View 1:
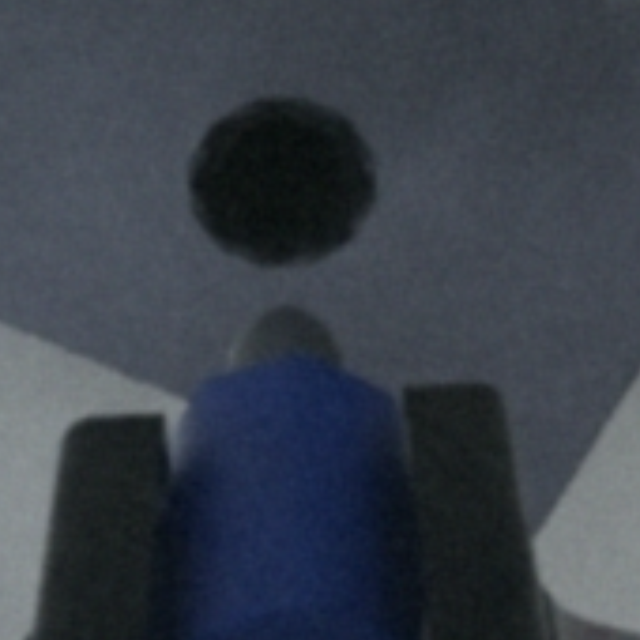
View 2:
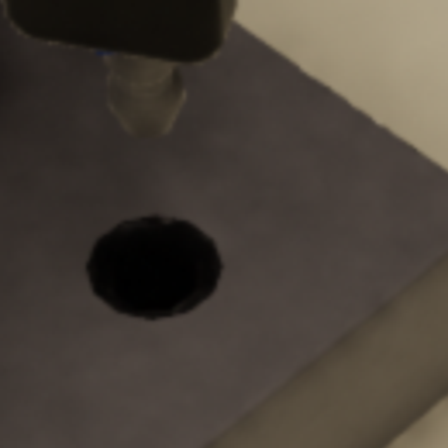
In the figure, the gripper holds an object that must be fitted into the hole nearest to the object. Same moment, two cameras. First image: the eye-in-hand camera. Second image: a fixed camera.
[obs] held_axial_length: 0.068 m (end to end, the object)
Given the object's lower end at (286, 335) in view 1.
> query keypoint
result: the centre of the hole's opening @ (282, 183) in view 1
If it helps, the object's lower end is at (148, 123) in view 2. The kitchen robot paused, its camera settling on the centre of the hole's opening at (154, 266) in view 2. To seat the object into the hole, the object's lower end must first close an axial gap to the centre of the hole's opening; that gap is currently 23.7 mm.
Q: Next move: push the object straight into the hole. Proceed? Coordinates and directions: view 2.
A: Not yet. Tilt the object's tail end 2.0° right, pivoting on its leading end. Then slide it straight in.
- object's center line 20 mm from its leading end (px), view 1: (288, 484)
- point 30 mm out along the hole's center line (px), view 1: (288, 380)
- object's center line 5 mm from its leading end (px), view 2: (145, 90)
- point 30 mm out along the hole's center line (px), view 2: (146, 81)
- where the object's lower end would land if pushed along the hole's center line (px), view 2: (155, 267)
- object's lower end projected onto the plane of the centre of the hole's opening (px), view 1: (282, 184)
